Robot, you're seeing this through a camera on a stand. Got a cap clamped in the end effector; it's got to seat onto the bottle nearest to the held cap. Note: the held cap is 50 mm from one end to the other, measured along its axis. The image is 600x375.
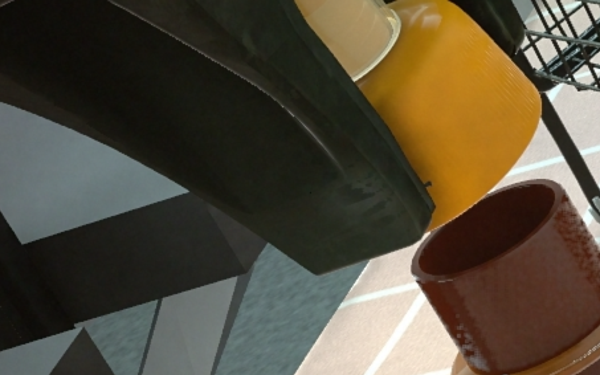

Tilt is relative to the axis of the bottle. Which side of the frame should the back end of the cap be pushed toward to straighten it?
Right
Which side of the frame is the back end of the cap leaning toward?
Left
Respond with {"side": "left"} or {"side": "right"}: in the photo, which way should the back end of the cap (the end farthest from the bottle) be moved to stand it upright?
{"side": "right"}
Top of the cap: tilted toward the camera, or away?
Toward
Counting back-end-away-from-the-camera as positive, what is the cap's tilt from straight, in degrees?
-5 degrees
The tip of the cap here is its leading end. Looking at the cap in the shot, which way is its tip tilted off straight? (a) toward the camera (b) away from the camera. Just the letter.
b
